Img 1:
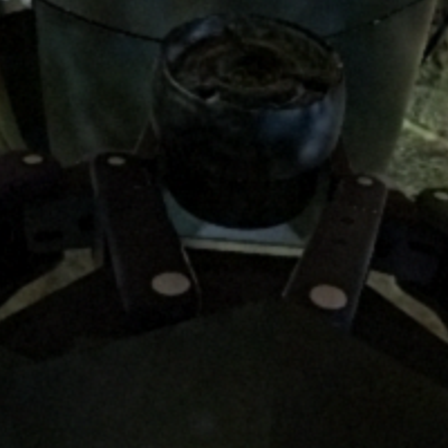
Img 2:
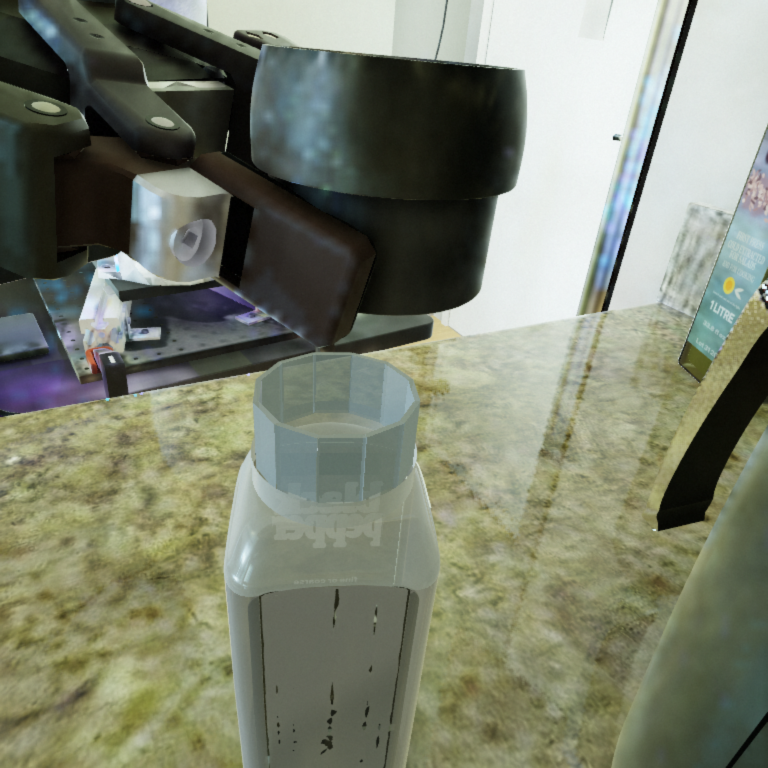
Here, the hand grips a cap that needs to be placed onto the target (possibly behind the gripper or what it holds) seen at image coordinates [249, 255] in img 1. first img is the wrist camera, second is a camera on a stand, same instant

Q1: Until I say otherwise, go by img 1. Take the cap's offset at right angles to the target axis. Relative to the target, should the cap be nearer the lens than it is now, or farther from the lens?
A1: Nearer
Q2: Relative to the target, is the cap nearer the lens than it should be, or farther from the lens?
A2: Farther
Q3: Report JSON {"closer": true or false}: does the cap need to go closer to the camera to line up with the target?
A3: {"closer": true}
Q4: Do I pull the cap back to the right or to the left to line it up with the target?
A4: right
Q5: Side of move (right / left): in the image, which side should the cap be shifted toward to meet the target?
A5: Right
